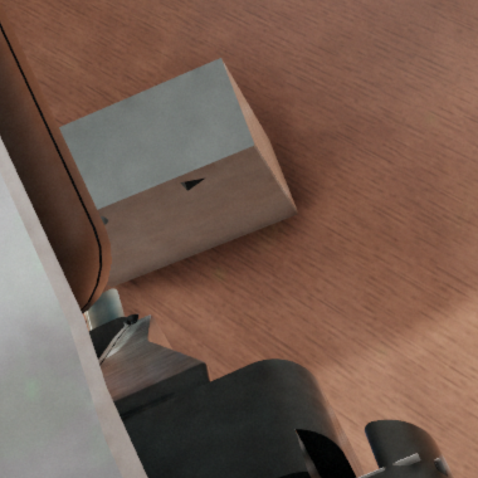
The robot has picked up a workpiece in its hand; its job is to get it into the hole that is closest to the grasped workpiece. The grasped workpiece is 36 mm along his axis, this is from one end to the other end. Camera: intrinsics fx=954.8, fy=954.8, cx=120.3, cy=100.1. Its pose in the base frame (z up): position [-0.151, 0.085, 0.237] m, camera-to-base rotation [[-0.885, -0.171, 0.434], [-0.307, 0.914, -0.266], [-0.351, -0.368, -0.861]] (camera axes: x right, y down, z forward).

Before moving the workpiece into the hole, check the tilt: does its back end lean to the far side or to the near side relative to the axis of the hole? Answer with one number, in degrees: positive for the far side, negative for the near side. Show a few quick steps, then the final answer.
If it were straight, the workpiece would be seen about 73° from end-on
It's seen about 60° from end-on
Its back end leans 73 - 60 = 13° to the near side, so its leading end points to the far side
Answer: -13
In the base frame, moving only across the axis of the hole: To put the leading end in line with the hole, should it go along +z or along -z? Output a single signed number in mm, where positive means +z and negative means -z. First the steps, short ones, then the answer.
Move right ≈ 0.3 mm, along [-0.77, -0.56, -0.30]
Move to the far side ≈ -2.3 mm, along [0.25, 0.18, -0.95]
z: 0.3 × -0.3 + -2.3 × -0.95 = 2.1 mm
Answer: 2.1
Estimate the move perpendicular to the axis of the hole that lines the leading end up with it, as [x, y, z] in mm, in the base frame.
[-0.8, -0.6, 2.0]
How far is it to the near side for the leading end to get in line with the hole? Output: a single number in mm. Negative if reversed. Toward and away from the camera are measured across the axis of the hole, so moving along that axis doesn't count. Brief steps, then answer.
Leading end at [99, 296], hole at [82, 228]
Gap along the axis ≈ 15.4 mm
Pushed straight in, it lands at [81, 232]
Its miss has a component of 3.7 px to the far side
Scale that way ≈ 1.63 px/mm
Offset = 3.7 / 1.63 = 2.3 mm
Answer: 2.3
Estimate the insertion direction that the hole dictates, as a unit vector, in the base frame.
[0.59, -0.81, 0.00]
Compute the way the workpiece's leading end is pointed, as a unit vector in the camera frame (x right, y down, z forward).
[-0.25, -0.72, 0.65]
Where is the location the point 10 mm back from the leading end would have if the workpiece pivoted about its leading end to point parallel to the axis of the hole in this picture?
[111, 341]
